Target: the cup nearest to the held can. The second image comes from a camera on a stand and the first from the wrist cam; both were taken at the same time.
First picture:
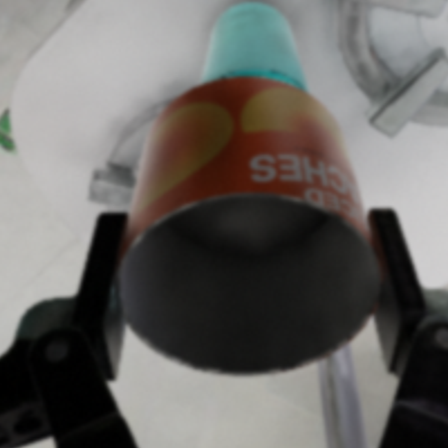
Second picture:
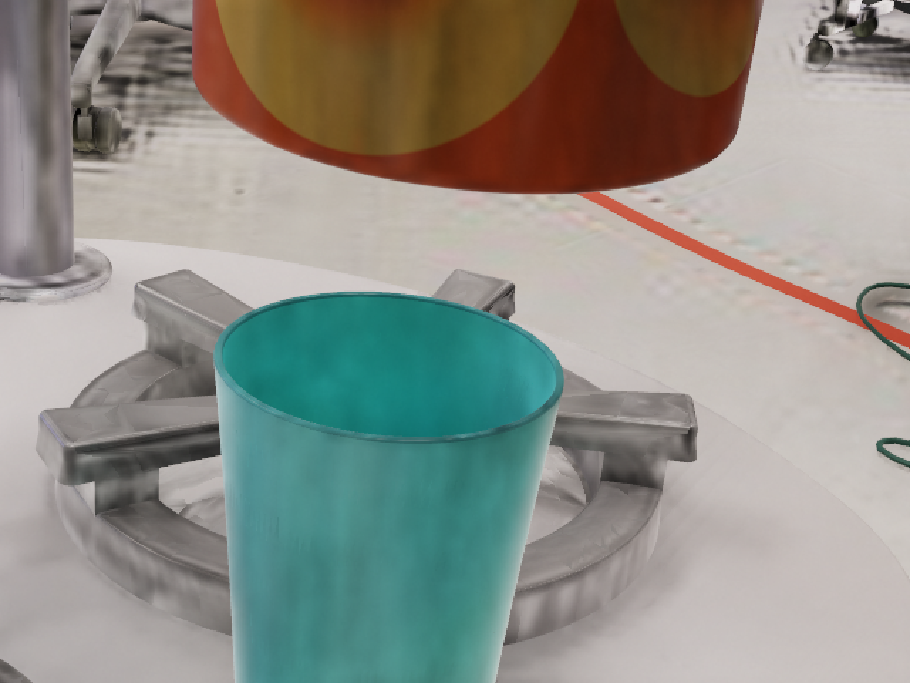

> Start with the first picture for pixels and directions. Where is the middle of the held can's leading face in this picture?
(246, 165)
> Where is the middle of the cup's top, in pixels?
(254, 123)
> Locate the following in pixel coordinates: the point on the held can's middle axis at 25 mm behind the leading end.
(247, 216)
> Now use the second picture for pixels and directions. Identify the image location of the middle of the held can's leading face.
(466, 93)
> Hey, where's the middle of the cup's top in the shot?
(390, 357)
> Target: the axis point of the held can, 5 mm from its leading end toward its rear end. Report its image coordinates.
(470, 53)
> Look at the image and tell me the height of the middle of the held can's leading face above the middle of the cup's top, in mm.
41.0
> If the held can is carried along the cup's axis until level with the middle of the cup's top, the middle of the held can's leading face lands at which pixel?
(436, 398)
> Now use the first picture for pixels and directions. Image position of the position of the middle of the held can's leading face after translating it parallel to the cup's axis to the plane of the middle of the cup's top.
(245, 95)
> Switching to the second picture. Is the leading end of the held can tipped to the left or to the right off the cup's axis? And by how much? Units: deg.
0.2° left
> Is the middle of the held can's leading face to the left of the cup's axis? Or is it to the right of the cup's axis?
Right
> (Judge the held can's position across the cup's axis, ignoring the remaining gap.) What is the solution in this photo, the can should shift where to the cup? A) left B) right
A
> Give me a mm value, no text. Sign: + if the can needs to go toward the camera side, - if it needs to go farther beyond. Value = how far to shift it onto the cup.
-11.6
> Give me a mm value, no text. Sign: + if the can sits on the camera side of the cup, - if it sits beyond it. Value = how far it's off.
11.6
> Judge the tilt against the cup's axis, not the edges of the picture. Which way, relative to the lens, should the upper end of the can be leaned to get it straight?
Away from the lens
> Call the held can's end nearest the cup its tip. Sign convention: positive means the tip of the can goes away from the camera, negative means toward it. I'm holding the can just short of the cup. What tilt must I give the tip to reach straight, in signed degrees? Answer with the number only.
-3.9
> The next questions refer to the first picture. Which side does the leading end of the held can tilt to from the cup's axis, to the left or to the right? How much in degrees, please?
0.8° left
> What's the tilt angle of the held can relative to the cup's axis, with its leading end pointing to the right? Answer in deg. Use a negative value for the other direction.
-0.8
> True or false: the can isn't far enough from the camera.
True
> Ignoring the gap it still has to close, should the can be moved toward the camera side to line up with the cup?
No
